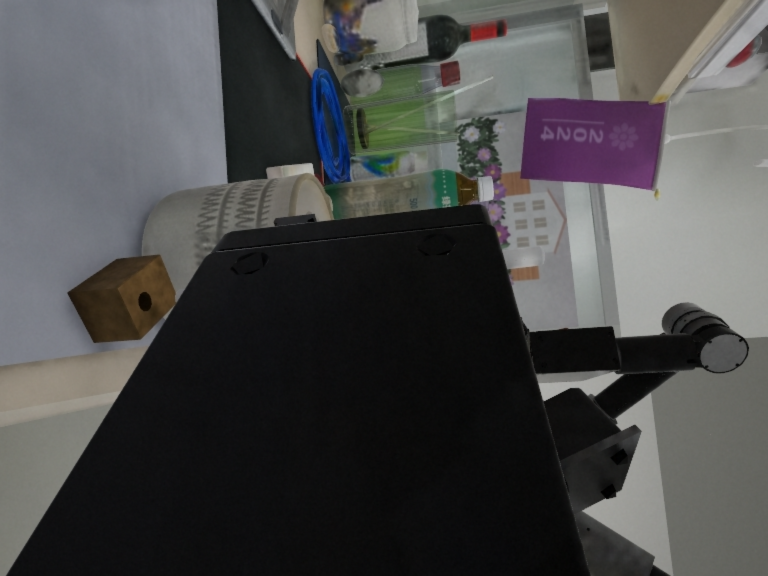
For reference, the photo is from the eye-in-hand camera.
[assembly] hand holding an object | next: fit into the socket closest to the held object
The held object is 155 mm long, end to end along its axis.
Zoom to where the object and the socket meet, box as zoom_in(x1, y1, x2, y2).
zoom_in(110, 250, 210, 350)
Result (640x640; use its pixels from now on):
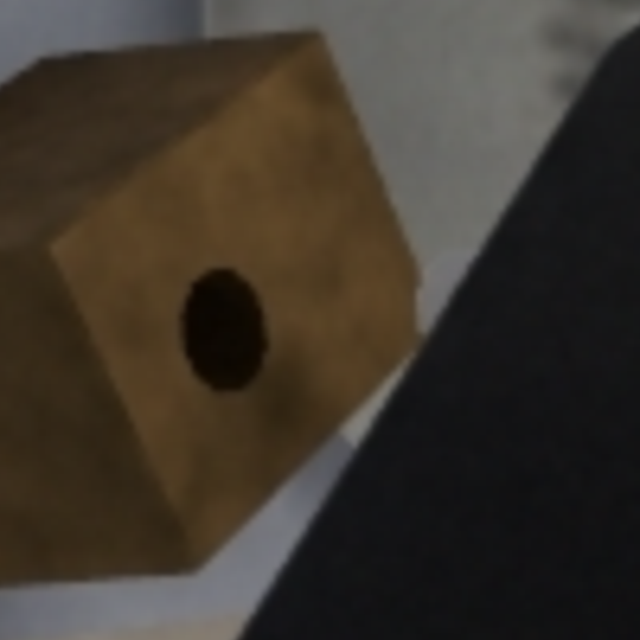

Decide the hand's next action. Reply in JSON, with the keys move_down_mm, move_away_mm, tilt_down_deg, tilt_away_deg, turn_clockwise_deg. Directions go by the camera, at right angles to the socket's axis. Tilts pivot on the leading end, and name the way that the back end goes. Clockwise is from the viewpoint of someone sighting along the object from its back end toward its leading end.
{"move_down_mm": 0.0, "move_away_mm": -2.7, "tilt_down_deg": 2, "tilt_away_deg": -3, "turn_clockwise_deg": 0}
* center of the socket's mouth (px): (224, 330)
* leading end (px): (440, 312)
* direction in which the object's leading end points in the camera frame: [-0.99, 0.11, 0.10]
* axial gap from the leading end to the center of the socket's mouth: 14 mm
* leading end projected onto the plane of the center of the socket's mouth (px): (251, 328)
